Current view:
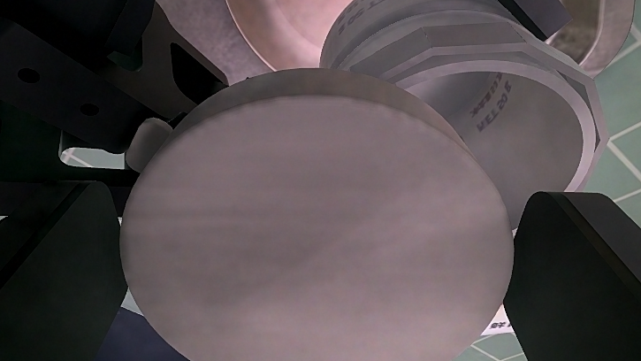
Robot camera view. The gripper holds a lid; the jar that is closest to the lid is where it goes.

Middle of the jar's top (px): (451, 176)
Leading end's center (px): (299, 222)
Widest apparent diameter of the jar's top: 276 px
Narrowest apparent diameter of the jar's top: 188 px
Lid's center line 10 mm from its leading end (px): (297, 266)
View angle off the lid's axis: 36.9°
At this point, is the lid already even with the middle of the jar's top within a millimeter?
No
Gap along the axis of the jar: 13 mm
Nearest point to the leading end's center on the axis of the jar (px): (471, 232)
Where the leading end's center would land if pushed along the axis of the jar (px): (303, 169)
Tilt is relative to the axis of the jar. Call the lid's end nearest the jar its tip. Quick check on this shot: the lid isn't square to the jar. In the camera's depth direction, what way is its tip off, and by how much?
Away from the camera, 11.4°
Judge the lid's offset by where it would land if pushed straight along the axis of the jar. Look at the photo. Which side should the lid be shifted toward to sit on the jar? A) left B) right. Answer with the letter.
B
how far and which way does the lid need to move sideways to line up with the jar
26 mm right
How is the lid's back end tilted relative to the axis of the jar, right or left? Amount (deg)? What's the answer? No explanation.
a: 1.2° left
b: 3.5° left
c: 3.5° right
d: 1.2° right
c
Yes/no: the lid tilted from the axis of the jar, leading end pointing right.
No
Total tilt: 11.9°
